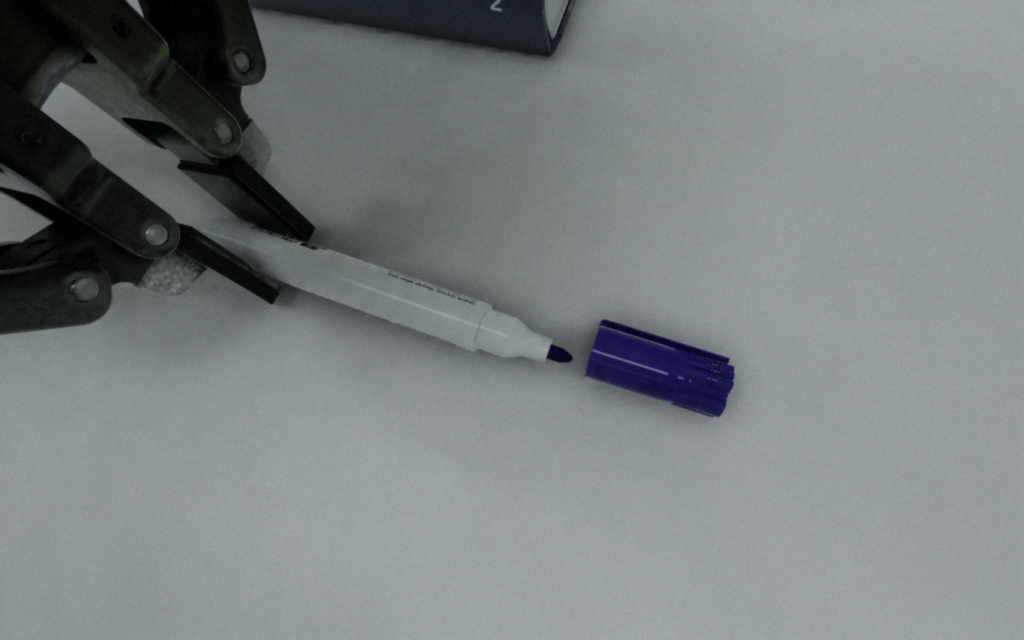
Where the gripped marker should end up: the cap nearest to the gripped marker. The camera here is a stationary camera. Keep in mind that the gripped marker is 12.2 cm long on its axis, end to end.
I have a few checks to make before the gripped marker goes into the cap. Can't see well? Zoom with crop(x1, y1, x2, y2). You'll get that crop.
crop(490, 310, 630, 450)
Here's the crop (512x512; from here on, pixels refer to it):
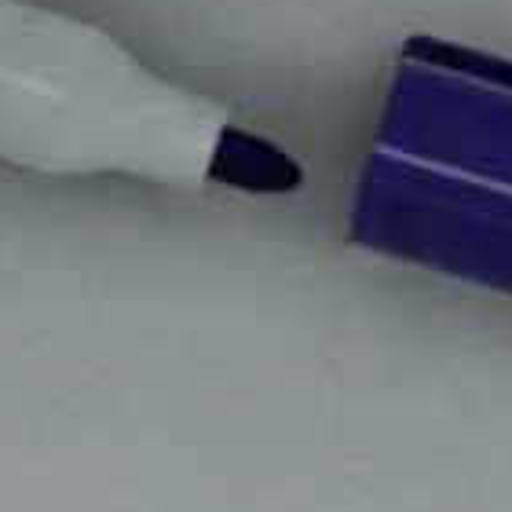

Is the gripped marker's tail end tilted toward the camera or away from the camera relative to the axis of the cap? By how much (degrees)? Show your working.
Leading end at (302, 181)
20 mm back along its center line: (70, 100)
If it were straight, that would be at (71, 107)
The difference has a component of 3.8 px toward the camera
At about 2.33 px/mm, that's 3.8 / 2.33 = 1.6 mm
Its tail end leans asin(1.6 / 20) = 5° that way, so its leading end points away from the camera
=> Toward, 5 deg

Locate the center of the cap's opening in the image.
(373, 150)

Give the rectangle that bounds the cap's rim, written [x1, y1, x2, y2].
[348, 71, 398, 229]

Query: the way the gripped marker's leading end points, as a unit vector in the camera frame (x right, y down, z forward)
[0.94, 0.32, -0.12]

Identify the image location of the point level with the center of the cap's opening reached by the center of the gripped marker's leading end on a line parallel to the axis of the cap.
(359, 199)

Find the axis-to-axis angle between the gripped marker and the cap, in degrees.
5 deg
